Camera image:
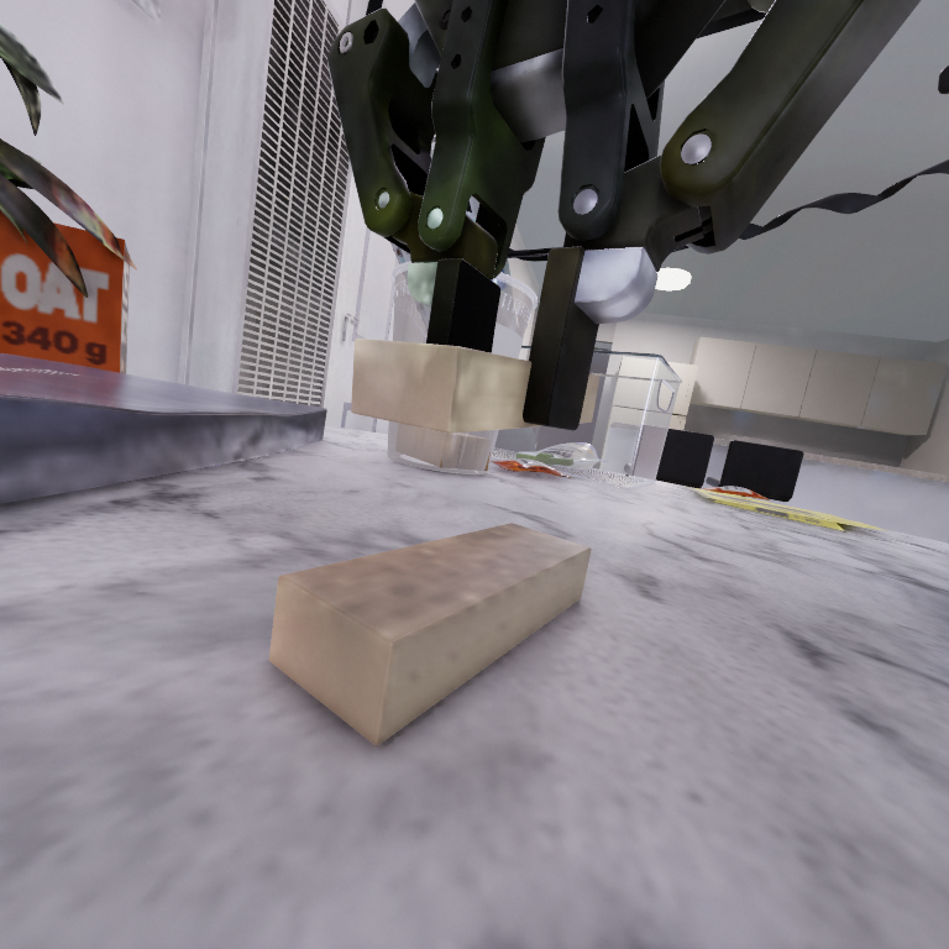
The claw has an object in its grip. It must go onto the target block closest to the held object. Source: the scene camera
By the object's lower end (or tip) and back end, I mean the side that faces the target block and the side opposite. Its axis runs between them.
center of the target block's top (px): (476, 557)
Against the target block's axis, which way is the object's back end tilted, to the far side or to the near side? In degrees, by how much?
5 deg to the near side
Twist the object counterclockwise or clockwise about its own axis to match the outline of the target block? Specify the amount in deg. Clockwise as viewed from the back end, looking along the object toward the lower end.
1 deg clockwise
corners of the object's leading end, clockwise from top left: (349, 413), (521, 411), (592, 422), (449, 434)
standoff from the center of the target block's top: 29.5 mm
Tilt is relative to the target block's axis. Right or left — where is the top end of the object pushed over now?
It is pushed over to the left.
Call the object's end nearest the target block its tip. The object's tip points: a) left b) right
b
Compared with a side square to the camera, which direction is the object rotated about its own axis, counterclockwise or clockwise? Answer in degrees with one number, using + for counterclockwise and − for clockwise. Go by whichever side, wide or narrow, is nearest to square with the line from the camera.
-30
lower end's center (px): (497, 419)
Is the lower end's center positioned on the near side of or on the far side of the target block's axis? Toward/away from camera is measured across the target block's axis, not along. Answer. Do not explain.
far side
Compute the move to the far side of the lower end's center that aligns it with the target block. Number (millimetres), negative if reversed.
-24.2
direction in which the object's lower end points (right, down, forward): [-0.11, 0.97, 0.22]
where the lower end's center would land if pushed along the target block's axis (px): (478, 528)
